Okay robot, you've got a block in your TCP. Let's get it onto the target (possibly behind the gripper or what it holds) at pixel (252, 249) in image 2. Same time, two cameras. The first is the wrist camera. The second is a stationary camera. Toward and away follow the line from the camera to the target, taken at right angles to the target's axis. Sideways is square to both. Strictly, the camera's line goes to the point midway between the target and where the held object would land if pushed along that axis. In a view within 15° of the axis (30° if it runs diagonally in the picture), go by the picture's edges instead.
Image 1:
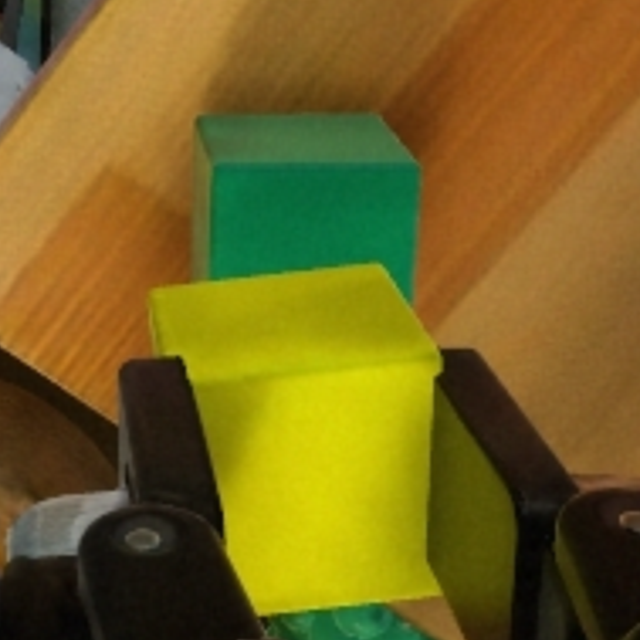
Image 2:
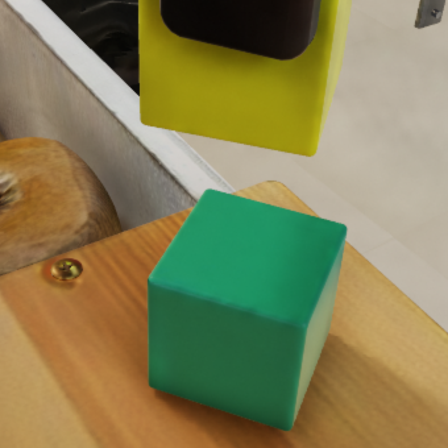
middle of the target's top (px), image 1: [313, 264]
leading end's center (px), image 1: [272, 381]
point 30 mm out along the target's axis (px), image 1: [354, 349]
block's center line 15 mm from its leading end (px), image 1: [292, 434]
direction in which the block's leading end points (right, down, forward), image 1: [-0.02, -0.28, 0.96]
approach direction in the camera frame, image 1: [-0.01, -0.29, 0.96]
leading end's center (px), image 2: [245, 96]
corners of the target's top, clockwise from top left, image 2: [206, 185], [348, 223], [306, 325], [146, 278]
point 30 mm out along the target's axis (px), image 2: [264, 109]
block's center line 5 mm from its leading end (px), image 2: [247, 71]
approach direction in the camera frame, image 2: [-0.06, 0.78, 0.63]
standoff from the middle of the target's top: 26 mm
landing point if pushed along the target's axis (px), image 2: [237, 211]
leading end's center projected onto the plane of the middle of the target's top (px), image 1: [247, 305]
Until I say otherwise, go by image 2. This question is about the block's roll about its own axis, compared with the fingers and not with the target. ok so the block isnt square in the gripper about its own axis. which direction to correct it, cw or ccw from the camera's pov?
cw
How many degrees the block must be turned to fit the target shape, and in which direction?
6° clockwise
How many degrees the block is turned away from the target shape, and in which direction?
6° counterclockwise
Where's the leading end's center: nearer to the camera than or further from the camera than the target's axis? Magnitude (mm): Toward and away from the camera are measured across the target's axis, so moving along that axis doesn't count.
11 mm further
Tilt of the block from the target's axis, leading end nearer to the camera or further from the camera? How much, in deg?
1° further
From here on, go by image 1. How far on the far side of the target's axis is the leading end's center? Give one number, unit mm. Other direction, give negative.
+2
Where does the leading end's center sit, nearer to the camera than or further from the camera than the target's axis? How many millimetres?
2 mm further
